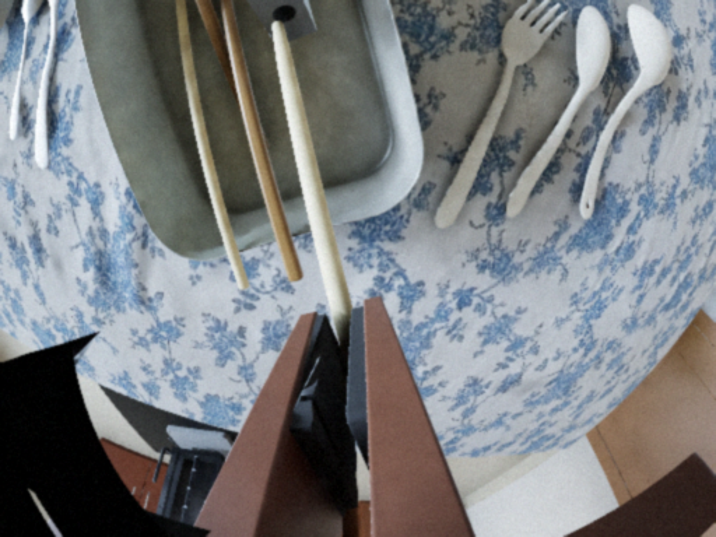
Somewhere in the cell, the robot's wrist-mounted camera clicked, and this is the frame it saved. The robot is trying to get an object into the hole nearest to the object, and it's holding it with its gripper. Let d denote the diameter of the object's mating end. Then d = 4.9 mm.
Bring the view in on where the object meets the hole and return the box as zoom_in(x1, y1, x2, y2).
zoom_in(200, 0, 340, 140)
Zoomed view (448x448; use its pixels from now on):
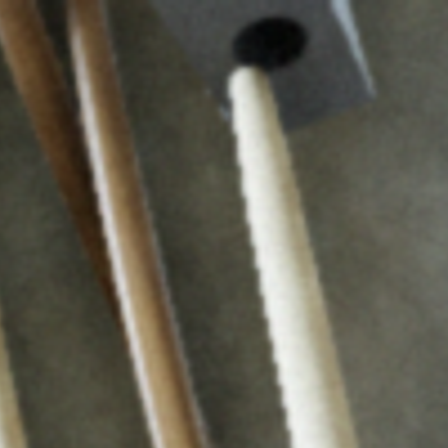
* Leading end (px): (247, 76)
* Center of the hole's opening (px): (269, 44)
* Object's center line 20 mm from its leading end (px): (272, 199)
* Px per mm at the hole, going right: 9.6
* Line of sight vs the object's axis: 41 degrees
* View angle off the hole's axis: 39 degrees
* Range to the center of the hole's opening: 11.8 cm
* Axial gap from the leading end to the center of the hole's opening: 1.0 mm
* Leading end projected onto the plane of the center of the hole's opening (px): (246, 70)
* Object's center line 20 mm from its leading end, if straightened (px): (271, 200)
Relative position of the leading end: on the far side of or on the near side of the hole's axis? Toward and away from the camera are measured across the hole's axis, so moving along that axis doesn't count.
Far side
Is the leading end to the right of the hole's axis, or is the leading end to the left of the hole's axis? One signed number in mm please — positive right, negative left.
-2.9
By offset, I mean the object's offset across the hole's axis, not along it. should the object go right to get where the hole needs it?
yes
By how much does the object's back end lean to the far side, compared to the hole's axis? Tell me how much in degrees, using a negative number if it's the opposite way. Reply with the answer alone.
0
